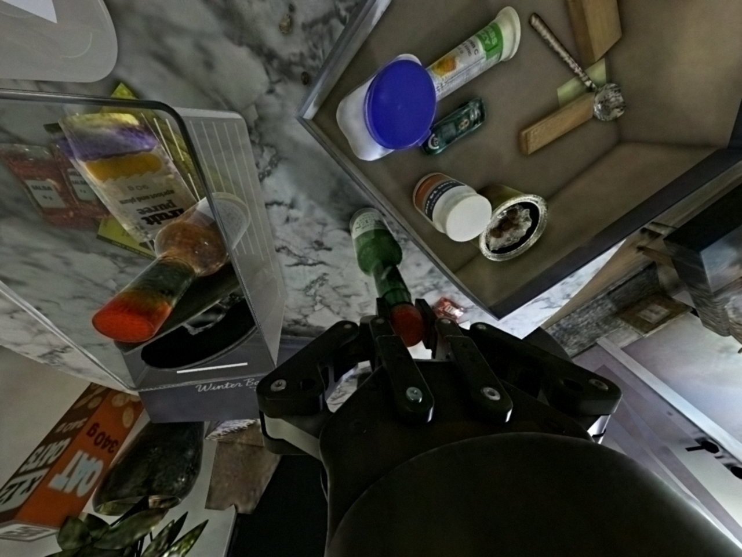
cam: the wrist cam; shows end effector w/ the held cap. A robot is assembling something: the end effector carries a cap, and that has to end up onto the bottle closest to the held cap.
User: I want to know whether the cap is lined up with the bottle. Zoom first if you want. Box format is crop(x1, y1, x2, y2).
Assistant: crop(330, 250, 430, 350)
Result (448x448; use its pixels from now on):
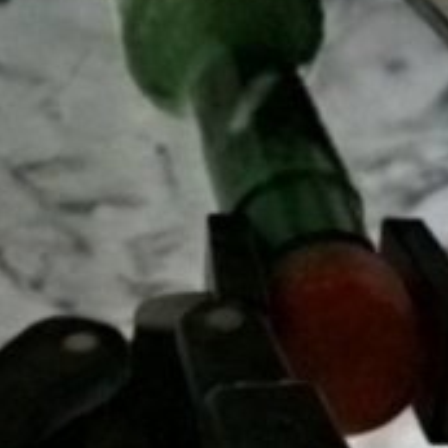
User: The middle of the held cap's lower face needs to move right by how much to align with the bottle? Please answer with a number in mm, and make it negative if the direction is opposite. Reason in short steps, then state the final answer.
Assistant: Leading end at (326, 314), bottle at (315, 280)
Gap along the axis ≈ 7.6 mm
Pushed straight on, it lands at (314, 281)
Its miss has a component of 1.6 px left
Scale that way ≈ 5.97 px/mm
Offset = 1.6 / 5.97 = 0.3 mm
So: 0.3
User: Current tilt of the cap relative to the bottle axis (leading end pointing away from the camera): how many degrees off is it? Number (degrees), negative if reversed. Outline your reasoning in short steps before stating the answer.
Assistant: Leading end at (326, 314)
10 mm back along its center line: (339, 347)
If it were straight, that would be at (345, 362)
The difference has a component of 13.9 px closer to the camera
At about 4.17 px/mm, that's 13.9 / 4.17 = 3.3 mm
Its tail end leans asin(3.3 / 10) = 19° that way, so its leading end points farther from the camera
So: 19
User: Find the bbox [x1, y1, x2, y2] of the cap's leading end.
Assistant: [247, 240, 405, 384]
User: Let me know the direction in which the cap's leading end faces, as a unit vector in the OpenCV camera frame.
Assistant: [-0.04, -0.30, 0.95]
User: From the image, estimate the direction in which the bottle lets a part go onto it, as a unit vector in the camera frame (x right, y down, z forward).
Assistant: [-0.16, -0.58, 0.80]
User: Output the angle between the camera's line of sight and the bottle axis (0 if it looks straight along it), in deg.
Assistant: 48 degrees
